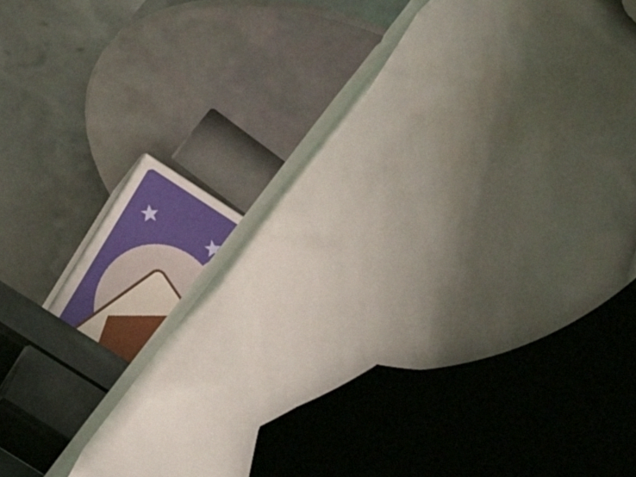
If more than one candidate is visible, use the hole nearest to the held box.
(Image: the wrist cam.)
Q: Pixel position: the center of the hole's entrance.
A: (323, 233)

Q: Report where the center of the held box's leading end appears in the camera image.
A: (258, 253)

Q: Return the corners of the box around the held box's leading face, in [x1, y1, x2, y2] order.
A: [114, 148, 414, 348]

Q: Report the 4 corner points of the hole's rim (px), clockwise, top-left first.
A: (212, 106), (494, 317), (424, 347), (170, 157)

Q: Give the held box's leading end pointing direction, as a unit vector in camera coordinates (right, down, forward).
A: [0.47, -0.75, 0.46]

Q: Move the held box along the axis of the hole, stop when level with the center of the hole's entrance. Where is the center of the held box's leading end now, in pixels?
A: (266, 240)

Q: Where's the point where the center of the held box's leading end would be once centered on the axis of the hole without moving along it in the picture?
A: (315, 247)

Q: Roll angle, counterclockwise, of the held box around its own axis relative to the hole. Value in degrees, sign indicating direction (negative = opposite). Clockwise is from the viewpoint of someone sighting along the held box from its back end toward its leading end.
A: 0

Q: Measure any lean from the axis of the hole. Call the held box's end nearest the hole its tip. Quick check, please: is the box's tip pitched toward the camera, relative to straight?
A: Yes

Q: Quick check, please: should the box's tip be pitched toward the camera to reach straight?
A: No

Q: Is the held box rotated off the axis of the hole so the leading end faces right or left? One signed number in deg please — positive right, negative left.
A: -4

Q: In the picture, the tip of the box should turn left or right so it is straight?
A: right

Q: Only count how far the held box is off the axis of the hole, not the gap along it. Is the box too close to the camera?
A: No.

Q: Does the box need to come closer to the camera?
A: Yes.
